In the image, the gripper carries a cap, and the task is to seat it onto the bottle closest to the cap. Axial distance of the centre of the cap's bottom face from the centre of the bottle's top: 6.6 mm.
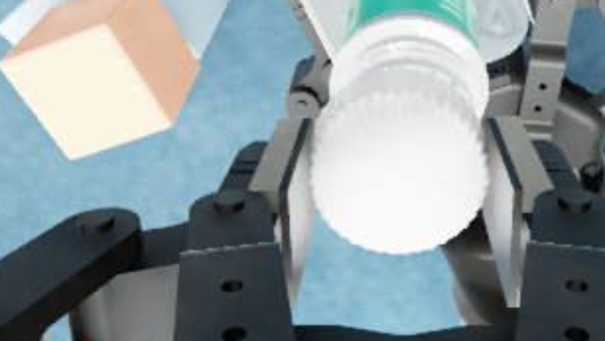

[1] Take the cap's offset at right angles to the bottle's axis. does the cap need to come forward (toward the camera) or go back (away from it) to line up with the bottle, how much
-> forward, 1.6 mm
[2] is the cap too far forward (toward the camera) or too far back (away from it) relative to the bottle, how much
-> too far back, 1.6 mm
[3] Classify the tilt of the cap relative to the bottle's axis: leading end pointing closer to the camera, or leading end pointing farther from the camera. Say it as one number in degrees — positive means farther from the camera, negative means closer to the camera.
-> +12.7
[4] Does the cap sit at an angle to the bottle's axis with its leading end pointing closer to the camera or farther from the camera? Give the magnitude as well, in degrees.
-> farther, 12.7°
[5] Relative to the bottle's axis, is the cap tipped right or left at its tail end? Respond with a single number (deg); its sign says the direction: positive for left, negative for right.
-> -1.1
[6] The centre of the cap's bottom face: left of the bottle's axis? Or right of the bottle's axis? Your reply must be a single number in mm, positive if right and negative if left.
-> -1.9
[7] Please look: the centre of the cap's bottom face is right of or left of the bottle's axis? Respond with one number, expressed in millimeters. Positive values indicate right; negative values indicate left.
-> -1.9
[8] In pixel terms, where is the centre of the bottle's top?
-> x=407, y=125
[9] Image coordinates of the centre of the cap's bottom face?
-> x=398, y=148
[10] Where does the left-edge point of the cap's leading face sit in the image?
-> x=311, y=146
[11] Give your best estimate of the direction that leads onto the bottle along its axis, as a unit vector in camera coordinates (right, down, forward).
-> [0.04, -0.54, 0.84]
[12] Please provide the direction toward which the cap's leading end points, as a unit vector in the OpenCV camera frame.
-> [0.02, -0.35, 0.94]
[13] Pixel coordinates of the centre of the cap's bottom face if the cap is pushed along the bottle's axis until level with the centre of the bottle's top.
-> x=398, y=130
